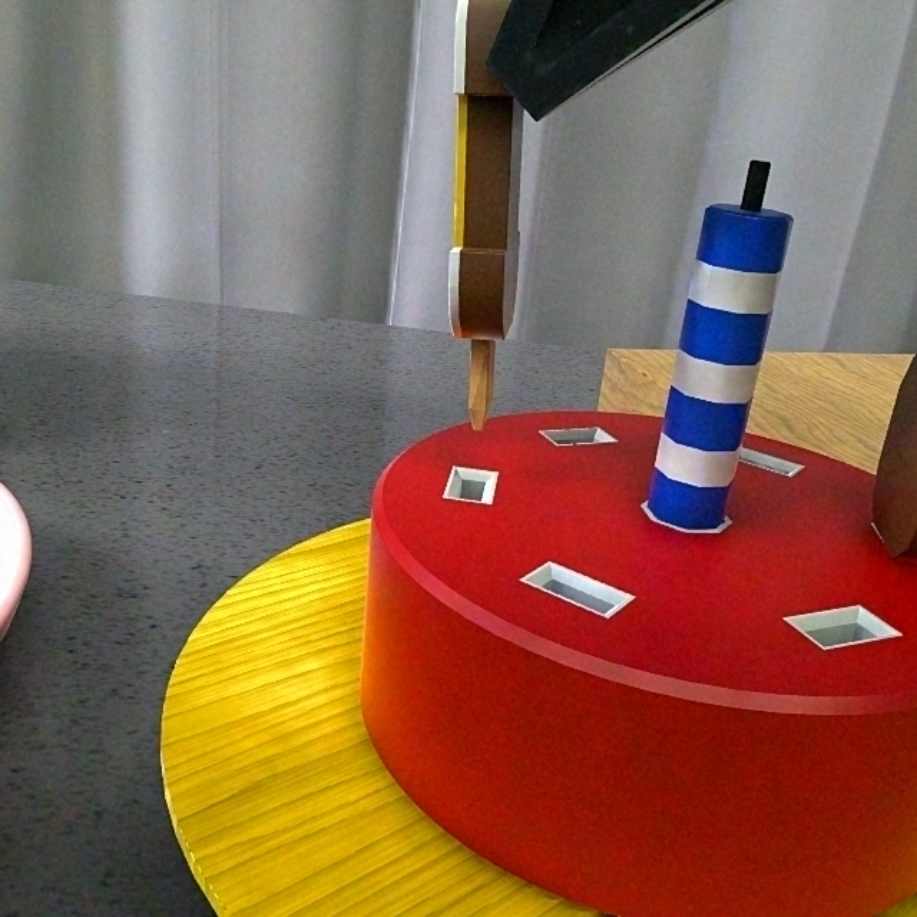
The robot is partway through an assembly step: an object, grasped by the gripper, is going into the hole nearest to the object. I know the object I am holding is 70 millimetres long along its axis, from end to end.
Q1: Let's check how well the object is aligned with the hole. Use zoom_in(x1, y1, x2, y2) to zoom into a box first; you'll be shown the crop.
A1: zoom_in(330, 210, 670, 550)
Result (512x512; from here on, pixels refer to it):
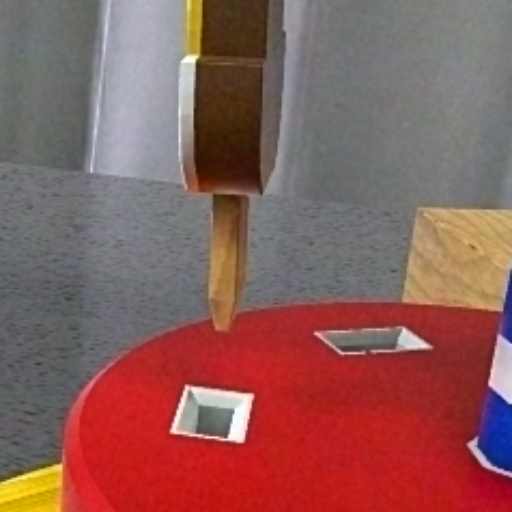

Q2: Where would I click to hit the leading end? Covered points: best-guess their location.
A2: (226, 322)

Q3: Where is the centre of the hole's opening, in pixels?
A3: (213, 413)

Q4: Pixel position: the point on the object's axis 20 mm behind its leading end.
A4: (233, 141)

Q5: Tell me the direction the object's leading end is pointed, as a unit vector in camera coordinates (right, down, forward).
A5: [-0.03, 0.94, 0.35]

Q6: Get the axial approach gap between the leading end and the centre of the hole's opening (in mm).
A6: 10.8

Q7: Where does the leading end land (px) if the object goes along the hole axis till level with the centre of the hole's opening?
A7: (216, 412)

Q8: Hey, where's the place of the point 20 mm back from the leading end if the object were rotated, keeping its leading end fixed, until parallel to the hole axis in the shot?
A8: (246, 143)

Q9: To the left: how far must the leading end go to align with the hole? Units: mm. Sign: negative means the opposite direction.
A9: 0.3

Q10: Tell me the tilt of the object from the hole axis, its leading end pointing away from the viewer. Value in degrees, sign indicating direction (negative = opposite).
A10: -1

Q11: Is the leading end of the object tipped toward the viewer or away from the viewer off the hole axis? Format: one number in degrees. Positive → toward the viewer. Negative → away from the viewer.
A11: 1

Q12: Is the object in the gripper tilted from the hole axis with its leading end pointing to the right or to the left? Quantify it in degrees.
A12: 4° right

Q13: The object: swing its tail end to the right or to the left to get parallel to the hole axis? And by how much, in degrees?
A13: 4° right

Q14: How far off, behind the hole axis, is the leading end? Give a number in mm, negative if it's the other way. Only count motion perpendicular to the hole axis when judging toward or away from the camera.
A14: 0.2

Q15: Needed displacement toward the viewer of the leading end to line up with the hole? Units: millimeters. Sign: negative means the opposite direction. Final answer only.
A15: 0.2
